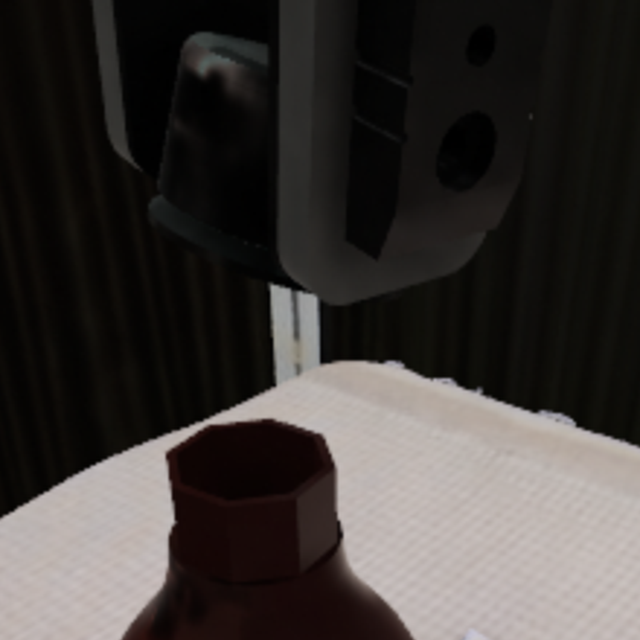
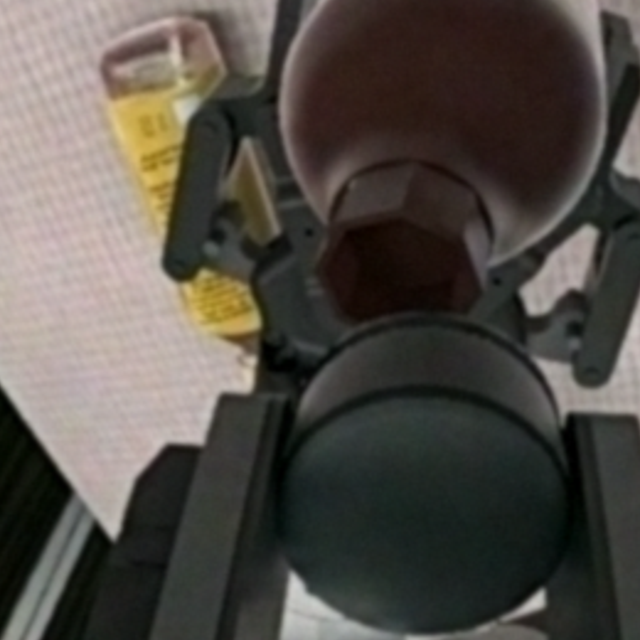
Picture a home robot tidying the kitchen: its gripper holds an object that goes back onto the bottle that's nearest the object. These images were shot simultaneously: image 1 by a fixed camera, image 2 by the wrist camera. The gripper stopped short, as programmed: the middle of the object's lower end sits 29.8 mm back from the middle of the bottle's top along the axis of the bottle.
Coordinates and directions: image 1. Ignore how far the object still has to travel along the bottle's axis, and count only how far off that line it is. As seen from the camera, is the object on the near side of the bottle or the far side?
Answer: near
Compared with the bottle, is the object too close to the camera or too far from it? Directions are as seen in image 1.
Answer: Too close
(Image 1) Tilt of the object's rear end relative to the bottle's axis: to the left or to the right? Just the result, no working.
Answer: Right
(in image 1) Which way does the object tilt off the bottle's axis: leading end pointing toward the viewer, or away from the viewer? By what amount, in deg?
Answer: Toward, 5°
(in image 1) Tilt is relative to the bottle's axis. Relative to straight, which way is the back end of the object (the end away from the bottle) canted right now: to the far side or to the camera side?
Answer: Far side
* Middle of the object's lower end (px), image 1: [279, 249]
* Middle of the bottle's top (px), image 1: [250, 458]
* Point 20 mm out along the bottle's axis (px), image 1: [238, 316]
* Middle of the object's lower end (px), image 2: [426, 437]
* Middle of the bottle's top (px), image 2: [397, 280]
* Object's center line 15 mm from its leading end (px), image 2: [423, 514]
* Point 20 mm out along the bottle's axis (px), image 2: [373, 379]
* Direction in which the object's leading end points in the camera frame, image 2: [0.05, -0.43, 0.90]
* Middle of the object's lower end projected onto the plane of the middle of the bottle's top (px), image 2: [452, 276]
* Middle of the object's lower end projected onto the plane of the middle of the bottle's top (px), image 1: [290, 478]
